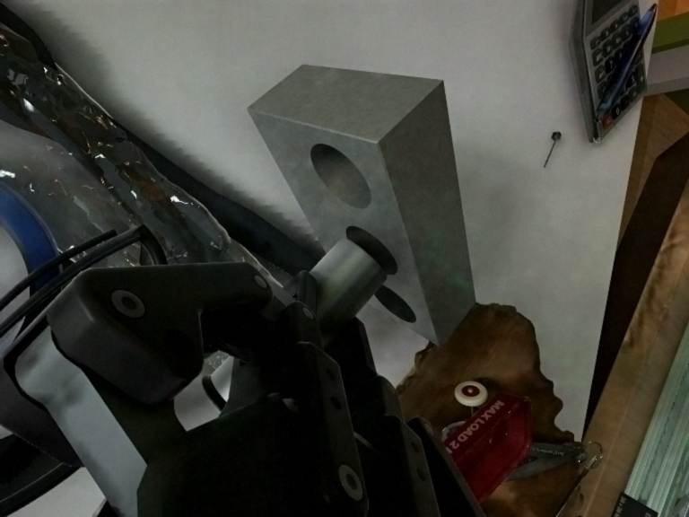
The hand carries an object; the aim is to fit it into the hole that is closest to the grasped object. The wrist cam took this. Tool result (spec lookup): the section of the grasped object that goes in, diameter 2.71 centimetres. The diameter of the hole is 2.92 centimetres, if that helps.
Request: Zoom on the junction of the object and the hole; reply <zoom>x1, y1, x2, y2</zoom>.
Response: <zoom>290, 200, 420, 330</zoom>
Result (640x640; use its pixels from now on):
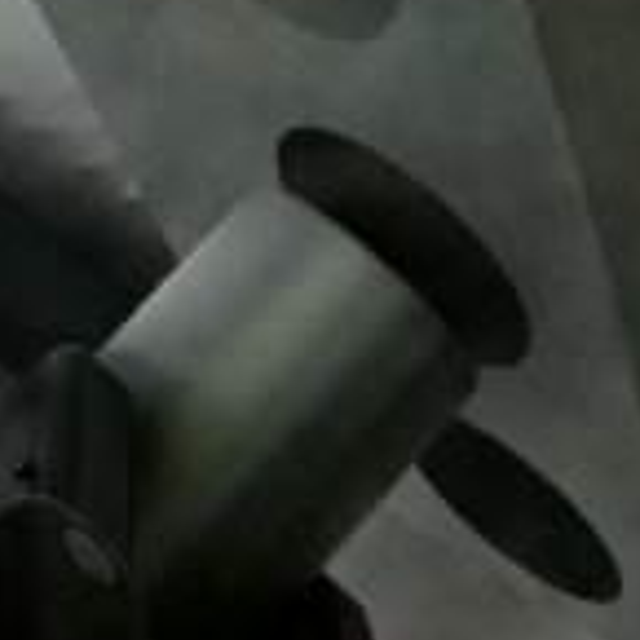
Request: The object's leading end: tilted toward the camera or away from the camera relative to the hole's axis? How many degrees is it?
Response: toward, 10 degrees
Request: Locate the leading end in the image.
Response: (369, 284)
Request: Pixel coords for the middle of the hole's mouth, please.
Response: (399, 250)
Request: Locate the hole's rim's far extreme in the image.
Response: (361, 291)
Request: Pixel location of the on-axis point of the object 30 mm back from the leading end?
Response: (140, 536)
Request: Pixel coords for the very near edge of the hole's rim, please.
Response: (444, 202)
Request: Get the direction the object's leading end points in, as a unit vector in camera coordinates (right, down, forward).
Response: [0.67, -0.73, 0.14]
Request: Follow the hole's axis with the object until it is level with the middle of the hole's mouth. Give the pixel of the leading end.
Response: (396, 255)
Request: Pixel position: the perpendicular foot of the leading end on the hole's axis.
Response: (372, 279)
